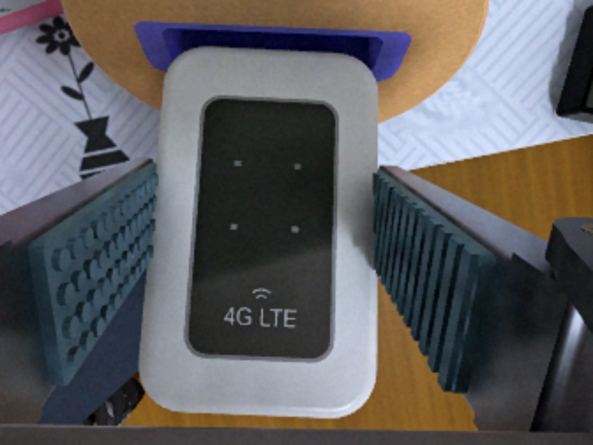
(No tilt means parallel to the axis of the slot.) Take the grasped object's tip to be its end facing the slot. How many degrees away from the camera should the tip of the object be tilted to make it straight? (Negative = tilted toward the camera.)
5.1°
